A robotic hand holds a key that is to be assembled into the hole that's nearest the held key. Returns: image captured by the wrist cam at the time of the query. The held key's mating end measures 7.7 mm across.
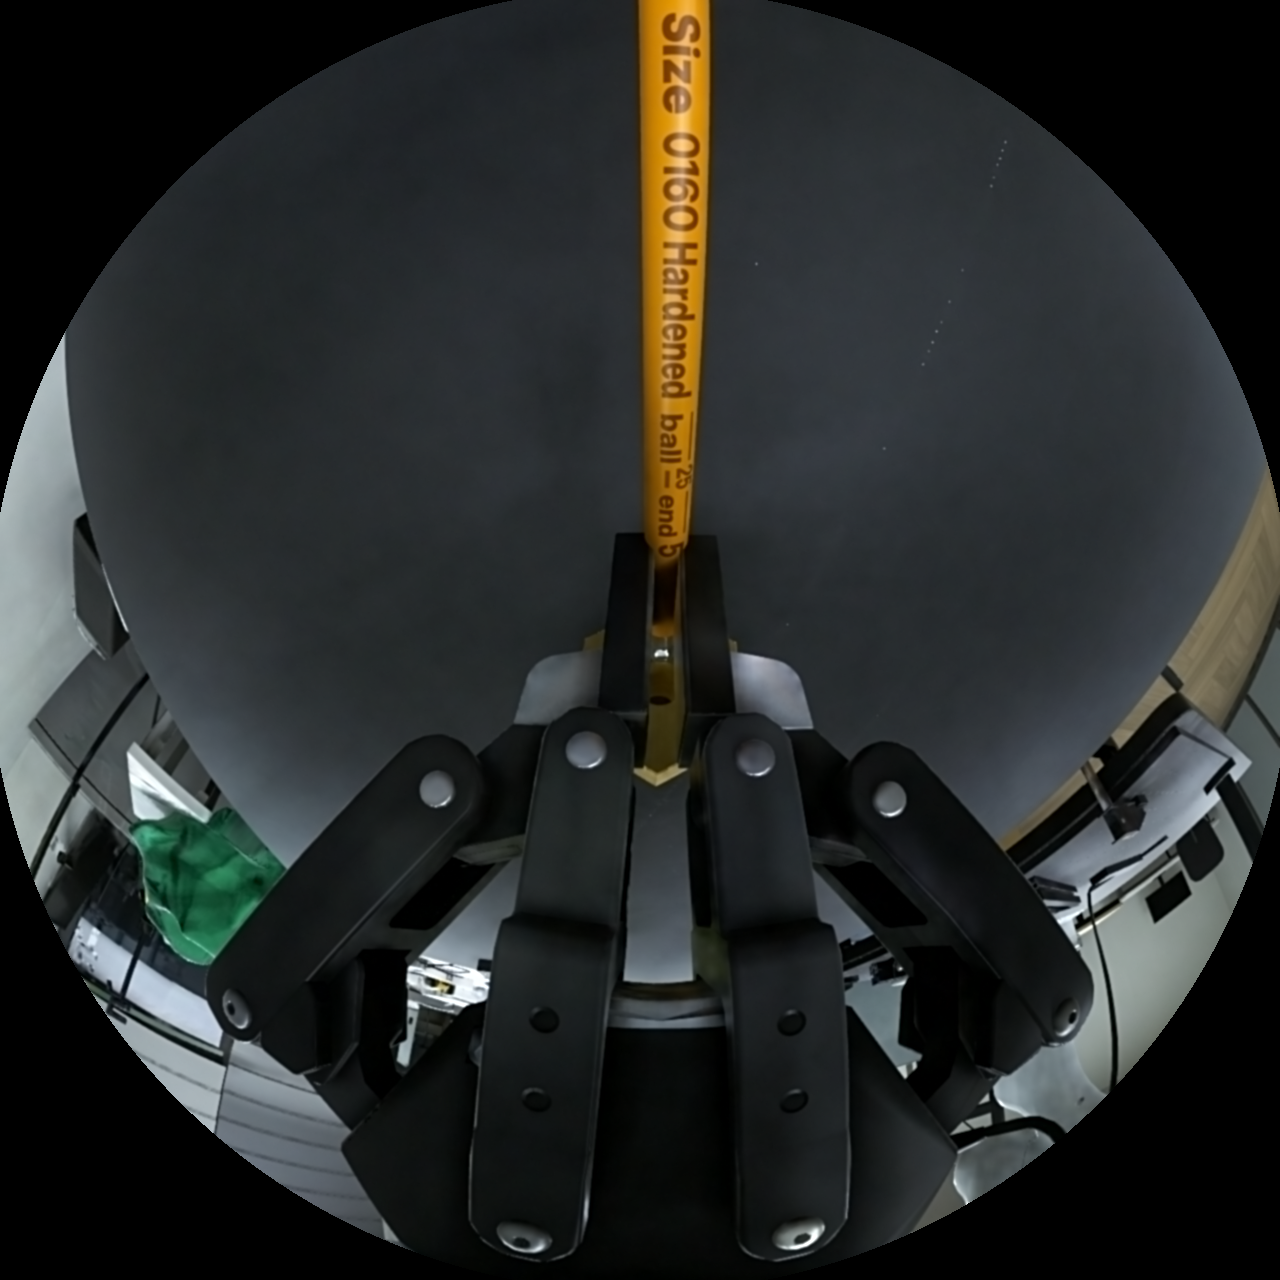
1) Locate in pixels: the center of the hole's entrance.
(659, 682)
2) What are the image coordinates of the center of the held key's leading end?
(661, 654)
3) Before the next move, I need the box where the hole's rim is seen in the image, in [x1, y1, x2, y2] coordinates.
[636, 661, 682, 705]
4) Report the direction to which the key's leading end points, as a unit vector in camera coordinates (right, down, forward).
[0.01, 0.60, 0.80]
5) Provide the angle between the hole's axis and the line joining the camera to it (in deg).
17°
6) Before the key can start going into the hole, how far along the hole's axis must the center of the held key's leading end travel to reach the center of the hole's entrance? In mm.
3 mm
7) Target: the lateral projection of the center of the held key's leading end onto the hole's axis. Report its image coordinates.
(659, 679)
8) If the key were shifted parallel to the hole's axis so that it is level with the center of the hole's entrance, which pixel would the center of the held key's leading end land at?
(661, 658)
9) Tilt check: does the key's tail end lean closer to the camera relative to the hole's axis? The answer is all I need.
no
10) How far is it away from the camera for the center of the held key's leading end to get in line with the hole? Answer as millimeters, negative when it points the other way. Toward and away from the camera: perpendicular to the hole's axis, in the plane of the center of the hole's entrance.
-6
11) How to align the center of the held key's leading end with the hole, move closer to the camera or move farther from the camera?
closer
